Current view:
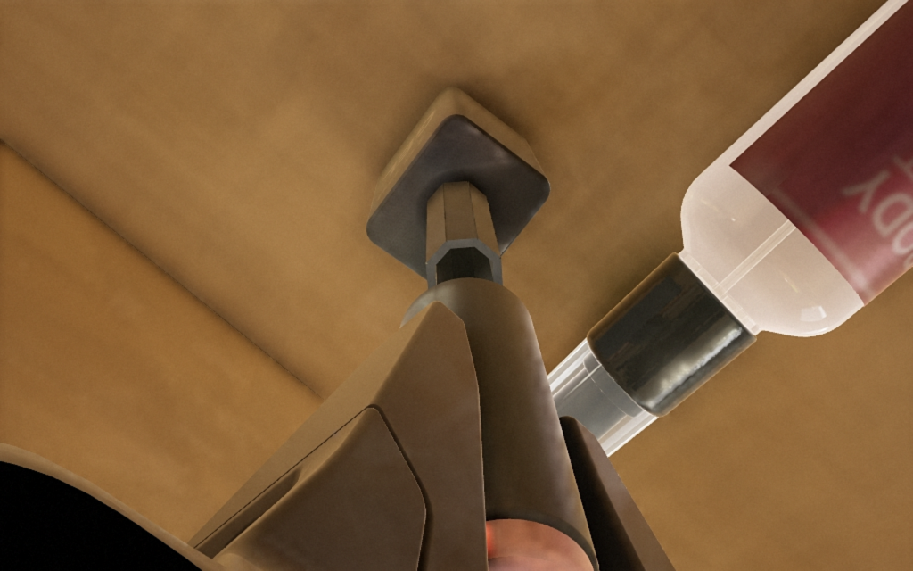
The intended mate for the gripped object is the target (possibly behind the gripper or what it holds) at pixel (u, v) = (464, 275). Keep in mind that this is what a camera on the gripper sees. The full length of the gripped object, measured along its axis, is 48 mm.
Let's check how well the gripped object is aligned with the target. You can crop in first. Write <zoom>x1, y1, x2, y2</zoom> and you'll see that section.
<zoom>230, 11, 790, 571</zoom>
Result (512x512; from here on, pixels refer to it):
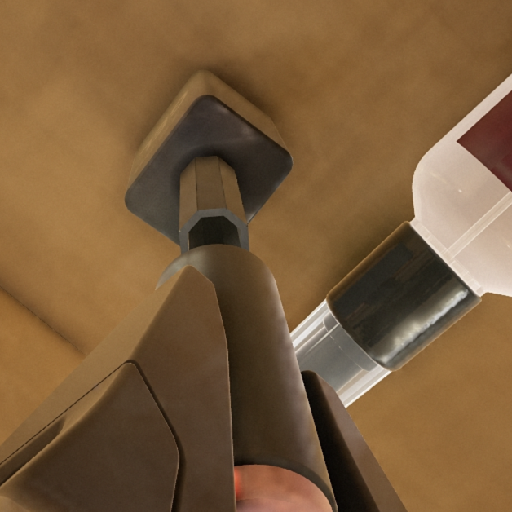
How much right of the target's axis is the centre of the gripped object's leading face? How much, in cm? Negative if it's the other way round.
-0.06
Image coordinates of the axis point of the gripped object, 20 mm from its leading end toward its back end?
[227, 383]
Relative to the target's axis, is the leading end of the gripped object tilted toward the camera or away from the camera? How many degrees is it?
5° toward
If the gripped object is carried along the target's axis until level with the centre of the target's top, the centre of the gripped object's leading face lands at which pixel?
[209, 228]
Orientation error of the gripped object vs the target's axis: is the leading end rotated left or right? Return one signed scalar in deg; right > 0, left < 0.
-1
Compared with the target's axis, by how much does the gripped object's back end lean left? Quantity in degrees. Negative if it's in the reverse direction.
-1
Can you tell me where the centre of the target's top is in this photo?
[214, 241]
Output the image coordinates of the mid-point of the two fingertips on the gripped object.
[217, 343]
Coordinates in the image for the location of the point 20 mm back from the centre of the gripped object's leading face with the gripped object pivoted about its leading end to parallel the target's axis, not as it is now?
[222, 370]
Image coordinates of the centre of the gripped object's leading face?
[216, 300]
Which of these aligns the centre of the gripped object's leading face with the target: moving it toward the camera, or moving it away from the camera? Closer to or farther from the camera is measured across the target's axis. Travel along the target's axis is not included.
Away
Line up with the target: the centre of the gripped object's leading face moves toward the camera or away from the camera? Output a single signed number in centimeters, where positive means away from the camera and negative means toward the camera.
+0.25
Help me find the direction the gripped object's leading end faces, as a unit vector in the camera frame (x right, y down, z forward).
[-0.06, -0.42, 0.91]
